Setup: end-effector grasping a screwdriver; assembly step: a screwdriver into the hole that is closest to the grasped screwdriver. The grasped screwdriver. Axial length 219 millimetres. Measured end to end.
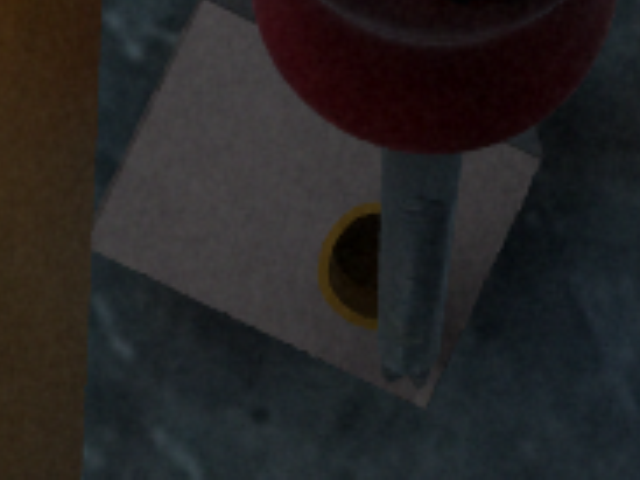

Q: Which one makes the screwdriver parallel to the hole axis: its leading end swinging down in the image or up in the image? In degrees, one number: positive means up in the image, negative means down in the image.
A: 23

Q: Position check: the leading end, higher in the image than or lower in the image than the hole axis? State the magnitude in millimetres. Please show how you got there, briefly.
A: Leading end at (407, 371), hole at (381, 267)
Gap along the axis ≈ 1.7 mm
Pushed straight in, it lands at (407, 367)
Its miss has a component of 100.3 px down in the image
Scale that way ≈ 10.39 px/mm
Offset = 100.3 / 10.39 = 9.7 mm
Final answer: Lower, 9.7 mm

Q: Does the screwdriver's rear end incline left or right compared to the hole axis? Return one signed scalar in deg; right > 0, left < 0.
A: 1

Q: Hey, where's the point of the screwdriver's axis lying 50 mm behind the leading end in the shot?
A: (414, 258)

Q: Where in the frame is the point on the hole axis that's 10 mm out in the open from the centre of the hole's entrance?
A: (380, 287)

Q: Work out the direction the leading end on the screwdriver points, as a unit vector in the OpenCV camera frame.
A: [-0.04, 0.45, 0.89]

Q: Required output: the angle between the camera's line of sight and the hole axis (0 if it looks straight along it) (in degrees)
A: 11°
